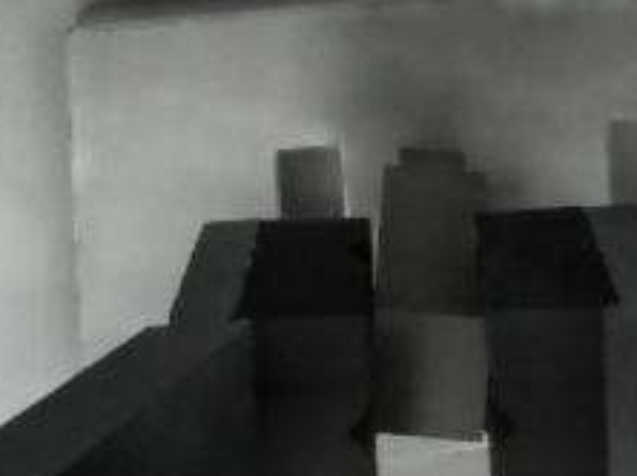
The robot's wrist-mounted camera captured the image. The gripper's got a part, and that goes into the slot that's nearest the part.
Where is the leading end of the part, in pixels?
(425, 236)
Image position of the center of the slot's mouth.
(314, 238)
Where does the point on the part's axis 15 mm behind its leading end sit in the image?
(427, 308)
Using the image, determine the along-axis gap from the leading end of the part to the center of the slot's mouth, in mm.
1.9
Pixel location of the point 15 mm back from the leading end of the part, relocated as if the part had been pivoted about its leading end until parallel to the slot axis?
(448, 309)
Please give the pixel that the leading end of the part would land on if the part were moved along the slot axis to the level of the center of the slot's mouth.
(422, 228)
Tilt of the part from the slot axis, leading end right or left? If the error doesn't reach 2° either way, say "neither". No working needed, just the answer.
Right
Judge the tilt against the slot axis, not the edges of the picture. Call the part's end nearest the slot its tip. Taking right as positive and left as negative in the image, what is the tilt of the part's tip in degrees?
7°
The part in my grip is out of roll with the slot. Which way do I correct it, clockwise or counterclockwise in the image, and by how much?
Counterclockwise, by 8°.
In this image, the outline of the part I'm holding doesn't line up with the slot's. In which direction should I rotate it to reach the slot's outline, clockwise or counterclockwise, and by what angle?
Counterclockwise, 8°.
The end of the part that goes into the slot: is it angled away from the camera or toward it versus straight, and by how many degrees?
Away from the camera, 2°
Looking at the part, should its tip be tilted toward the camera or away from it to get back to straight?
toward
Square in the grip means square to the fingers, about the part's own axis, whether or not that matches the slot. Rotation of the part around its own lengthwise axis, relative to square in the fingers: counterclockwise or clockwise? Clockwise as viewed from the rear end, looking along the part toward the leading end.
Clockwise
